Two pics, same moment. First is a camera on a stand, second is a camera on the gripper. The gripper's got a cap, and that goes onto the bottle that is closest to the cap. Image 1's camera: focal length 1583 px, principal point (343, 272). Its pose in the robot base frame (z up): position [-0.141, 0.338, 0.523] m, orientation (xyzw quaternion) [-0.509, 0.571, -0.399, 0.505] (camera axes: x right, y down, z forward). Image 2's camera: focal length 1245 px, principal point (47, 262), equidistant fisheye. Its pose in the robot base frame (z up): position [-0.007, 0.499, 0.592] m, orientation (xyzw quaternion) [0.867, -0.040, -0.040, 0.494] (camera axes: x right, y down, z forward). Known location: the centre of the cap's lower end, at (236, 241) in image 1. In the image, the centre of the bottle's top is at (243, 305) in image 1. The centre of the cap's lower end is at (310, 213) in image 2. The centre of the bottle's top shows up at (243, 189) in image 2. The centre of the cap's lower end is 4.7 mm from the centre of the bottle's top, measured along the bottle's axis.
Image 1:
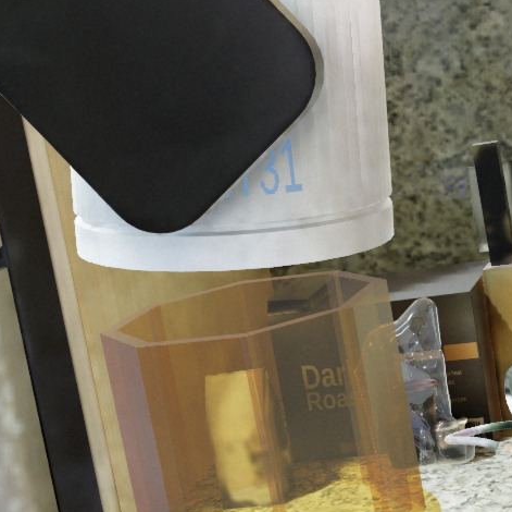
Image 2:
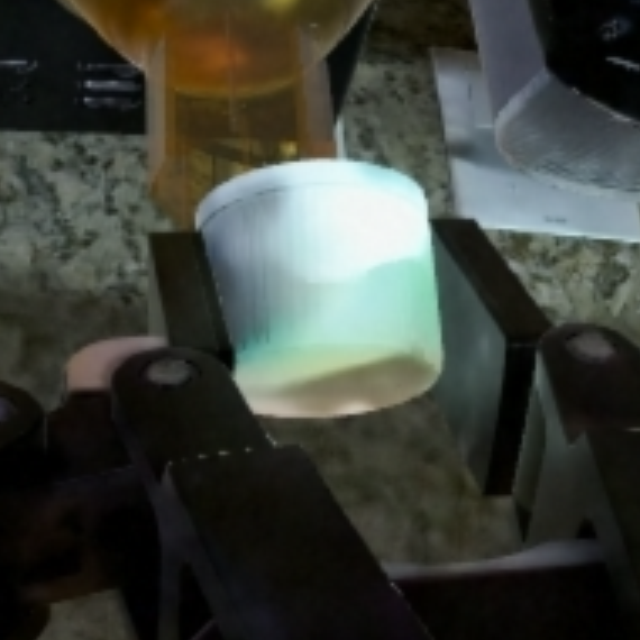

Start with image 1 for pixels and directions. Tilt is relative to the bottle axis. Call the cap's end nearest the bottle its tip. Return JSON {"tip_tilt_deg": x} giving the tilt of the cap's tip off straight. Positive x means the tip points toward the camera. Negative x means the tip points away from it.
{"tip_tilt_deg": -2}

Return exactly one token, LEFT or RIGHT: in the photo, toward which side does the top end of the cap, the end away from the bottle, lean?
RIGHT

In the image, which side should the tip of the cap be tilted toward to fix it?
Right

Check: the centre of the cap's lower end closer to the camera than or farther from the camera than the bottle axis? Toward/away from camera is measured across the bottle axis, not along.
Farther

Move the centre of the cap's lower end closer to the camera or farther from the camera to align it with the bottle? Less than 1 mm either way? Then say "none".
Closer

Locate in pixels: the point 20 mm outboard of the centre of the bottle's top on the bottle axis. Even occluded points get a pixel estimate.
(203, 91)

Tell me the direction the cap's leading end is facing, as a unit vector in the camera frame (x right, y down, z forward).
[0.06, 0.98, 0.19]

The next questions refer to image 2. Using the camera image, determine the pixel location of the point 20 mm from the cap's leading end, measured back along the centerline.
(318, 351)

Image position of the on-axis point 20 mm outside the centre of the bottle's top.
(251, 317)

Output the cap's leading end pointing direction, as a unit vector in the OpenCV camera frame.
[0.03, -0.91, 0.41]

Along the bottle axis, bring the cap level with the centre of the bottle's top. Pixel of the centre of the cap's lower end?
(307, 184)

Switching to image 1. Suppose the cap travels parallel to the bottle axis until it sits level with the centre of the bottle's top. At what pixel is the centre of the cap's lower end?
(244, 288)
